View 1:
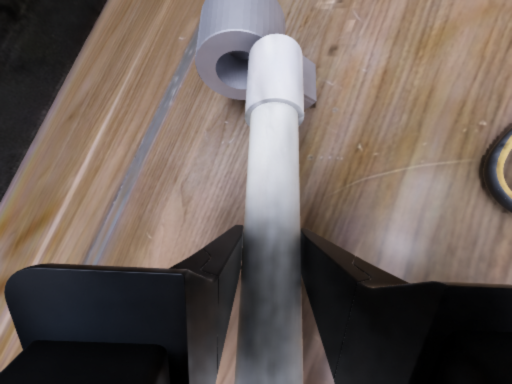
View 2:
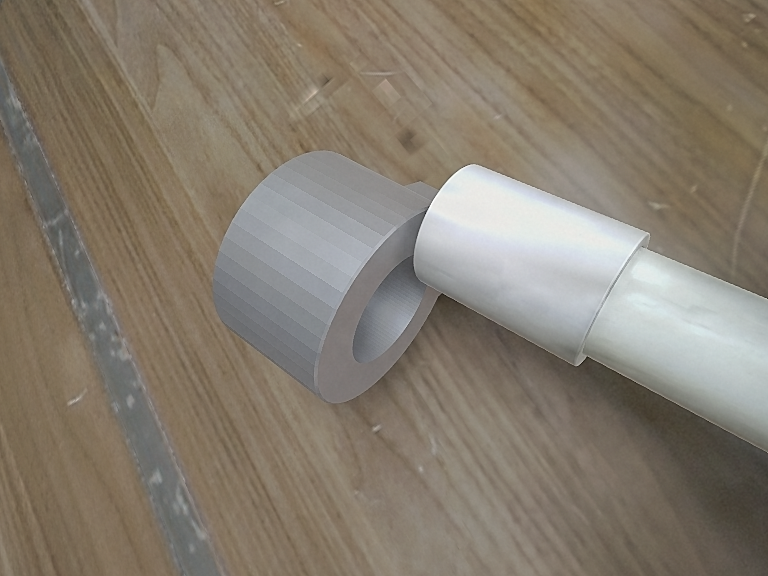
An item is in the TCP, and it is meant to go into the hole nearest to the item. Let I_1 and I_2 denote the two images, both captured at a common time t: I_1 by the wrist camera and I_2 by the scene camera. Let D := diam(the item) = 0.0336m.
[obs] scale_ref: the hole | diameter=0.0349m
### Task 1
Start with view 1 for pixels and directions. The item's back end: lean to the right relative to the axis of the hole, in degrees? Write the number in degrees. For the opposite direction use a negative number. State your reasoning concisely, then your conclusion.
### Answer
Leading end at (275, 59)
50 mm back along its center line: (273, 127)
If it were straight, that would be at (273, 131)
The difference has a component of 0.6 px to the left
At about 1.75 px/mm, that's 0.6 / 1.75 = 0.3 mm
Its back end leans asin(0.3 / 50) = 0° that way
Final answer: 0
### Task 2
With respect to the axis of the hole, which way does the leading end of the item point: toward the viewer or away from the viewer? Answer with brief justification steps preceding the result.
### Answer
Leading end at (275, 59)
50 mm back along its center line: (273, 127)
If it were straight, that would be at (273, 131)
The difference has a component of 3.4 px toward the viewer
At about 0.92 px/mm, that's 3.4 / 0.92 = 3.7 mm
Its back end leans asin(3.7 / 50) = 4° that way, so its leading end points away from the viewer
Final answer: away
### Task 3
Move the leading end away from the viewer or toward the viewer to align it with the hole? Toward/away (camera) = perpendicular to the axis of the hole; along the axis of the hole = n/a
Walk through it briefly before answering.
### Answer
View 1: leading end at (275, 59), hole at (240, 72)
View 2: leading end at (451, 225), hole at (393, 309)
Let g be the gap along the axis, d the offset away from view 1's camera, and s the offset to the right in view 1
s ≈ 22.7 mm
In view 1 it looks -9.1 mm out along the axis: 0.74 g + 0.67 d - 0.06 s = -9.1
In view 2 it looks 1.2 mm out along the axis: 0.93 g + 0.33 d + 0.13 s = 1.2
Solving: g = 3.6 mm, d = -15.6 mm
Final answer: away
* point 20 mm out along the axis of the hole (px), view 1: (238, 96)
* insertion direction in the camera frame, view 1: [0.04, -0.97, 0.24]
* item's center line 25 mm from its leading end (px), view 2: (536, 266)
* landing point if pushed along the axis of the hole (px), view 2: (439, 219)
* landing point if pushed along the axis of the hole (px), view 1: (275, 54)
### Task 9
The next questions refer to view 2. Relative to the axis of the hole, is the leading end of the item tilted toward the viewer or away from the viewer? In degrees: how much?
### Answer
4° away
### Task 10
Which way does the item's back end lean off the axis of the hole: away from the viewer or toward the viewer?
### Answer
toward
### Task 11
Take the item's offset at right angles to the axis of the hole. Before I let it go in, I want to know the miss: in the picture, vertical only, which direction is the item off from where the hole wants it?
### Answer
Up
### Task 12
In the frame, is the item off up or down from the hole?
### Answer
up
